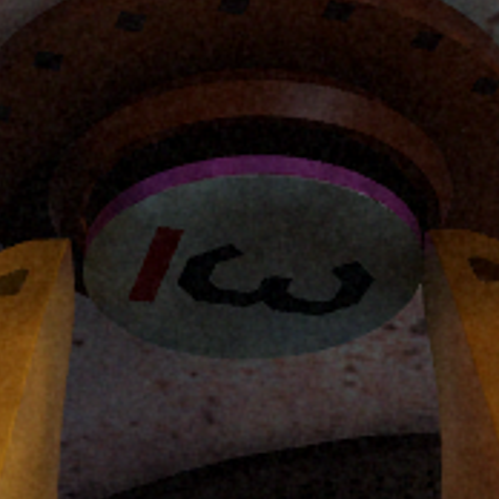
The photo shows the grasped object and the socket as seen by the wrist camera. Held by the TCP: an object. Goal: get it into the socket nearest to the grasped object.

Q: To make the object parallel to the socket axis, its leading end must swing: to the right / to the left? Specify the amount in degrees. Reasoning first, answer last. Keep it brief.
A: Leading end at [255, 253]
10 mm back along its center line: [256, 326]
If it were straight, that would be at [257, 327]
The difference has a component of 1.0 px to the left
At about 8.74 px/mm, that's 1.0 / 8.74 = 0.1 mm
Its tail end leans asin(0.1 / 10) = 1° that way, so its leading end points to the right
Answer: 1° left
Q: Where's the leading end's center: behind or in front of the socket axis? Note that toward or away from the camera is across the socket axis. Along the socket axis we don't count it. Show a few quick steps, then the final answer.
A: Leading end at [255, 253], socket at [253, 231]
Gap along the axis ≈ 4.9 mm
Pushed straight in, it lands at [254, 218]
Its miss has a component of 12.7 px toward the viewer
Scale that way ≈ 4.54 px/mm
Offset = 12.7 / 4.54 = 2.8 mm
Answer: In front
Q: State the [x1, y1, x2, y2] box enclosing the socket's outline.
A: [77, 126, 423, 318]
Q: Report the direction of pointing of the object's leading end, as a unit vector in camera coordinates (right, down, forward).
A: [-0.07, -0.76, 0.65]
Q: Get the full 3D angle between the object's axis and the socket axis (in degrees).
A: 1
